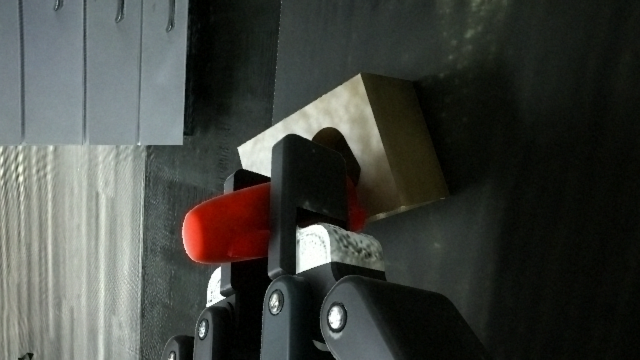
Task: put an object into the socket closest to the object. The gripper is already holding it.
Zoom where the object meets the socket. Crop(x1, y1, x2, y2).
crop(120, 70, 410, 360)
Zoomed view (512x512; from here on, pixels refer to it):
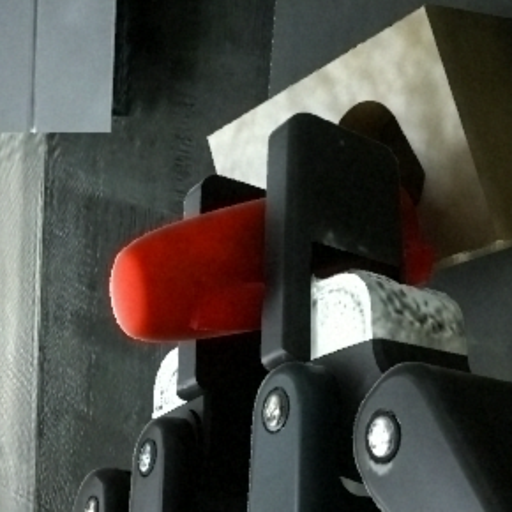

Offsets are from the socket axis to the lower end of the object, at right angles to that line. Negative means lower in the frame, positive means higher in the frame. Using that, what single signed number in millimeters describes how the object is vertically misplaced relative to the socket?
-13.4 mm

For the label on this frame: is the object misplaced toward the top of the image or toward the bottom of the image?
Bottom

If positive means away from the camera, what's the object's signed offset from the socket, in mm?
-3.7 mm

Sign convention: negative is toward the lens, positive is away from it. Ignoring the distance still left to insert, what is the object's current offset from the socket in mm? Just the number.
-3.7

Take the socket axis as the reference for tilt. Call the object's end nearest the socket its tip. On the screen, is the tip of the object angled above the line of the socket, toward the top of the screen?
Yes

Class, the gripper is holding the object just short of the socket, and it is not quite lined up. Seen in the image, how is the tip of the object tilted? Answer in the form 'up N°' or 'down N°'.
up 1.6°

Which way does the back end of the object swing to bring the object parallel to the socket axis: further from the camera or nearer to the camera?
nearer

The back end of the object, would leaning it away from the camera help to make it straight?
No

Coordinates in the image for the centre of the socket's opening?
(370, 167)

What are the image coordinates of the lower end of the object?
(392, 240)

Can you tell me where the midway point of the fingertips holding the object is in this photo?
(287, 171)

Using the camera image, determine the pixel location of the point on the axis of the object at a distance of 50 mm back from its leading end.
(137, 296)

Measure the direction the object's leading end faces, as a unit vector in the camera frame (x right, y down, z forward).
[0.72, -0.11, 0.69]

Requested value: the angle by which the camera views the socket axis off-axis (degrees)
39.9 degrees

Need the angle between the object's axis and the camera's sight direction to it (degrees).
44.4 degrees

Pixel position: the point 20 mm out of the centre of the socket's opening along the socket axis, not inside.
(292, 173)

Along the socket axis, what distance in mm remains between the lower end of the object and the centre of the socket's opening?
1.1 mm

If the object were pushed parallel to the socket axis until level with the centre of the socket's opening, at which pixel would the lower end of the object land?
(396, 240)

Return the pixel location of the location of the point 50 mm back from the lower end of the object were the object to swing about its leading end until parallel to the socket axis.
(154, 285)

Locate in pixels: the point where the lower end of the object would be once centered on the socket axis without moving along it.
(366, 168)
